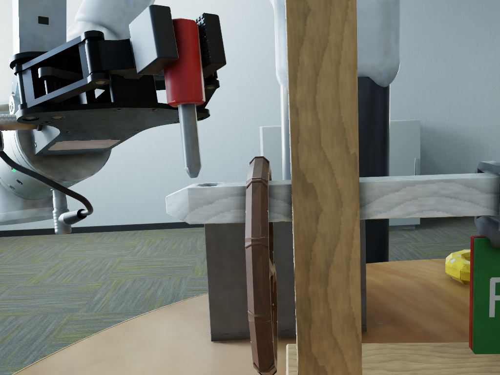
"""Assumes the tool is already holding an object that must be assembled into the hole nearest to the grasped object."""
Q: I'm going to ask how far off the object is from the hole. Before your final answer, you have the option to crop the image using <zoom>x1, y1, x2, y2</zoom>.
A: <zoom>140, 90, 240, 190</zoom>
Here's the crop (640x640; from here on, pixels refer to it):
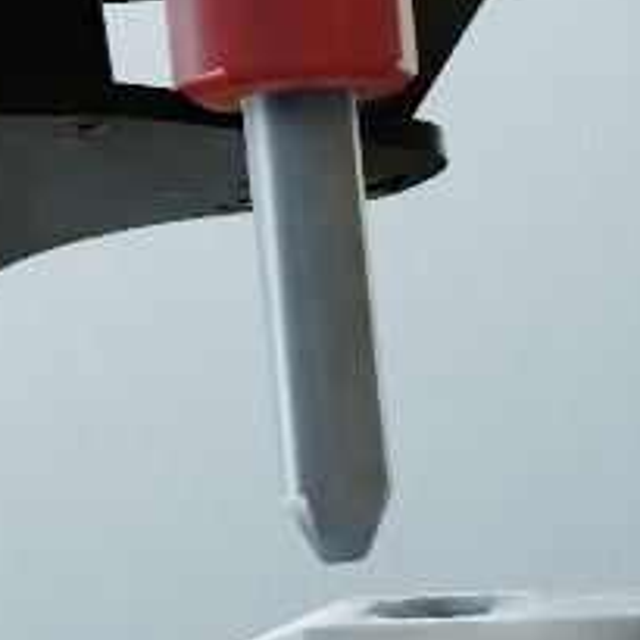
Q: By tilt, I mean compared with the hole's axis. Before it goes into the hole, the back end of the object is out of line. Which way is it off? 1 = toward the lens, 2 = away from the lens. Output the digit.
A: 2
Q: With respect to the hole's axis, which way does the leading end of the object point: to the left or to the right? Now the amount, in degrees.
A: 2° right
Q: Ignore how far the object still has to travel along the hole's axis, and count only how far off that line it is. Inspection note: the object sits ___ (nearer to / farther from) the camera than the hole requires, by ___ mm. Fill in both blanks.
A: Farther from, 3.1 mm
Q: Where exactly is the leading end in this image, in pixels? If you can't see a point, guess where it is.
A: (344, 563)
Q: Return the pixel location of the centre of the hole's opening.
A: (449, 607)
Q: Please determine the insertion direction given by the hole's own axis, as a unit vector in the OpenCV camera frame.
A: [0.05, 0.99, 0.13]
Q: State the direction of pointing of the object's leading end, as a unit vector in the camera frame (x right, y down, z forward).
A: [0.09, 0.99, 0.04]
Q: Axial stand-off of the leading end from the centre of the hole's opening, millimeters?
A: 2.5 mm
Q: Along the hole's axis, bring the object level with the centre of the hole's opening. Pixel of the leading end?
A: (347, 606)
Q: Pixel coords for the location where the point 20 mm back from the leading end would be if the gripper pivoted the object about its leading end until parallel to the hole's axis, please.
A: (323, 209)
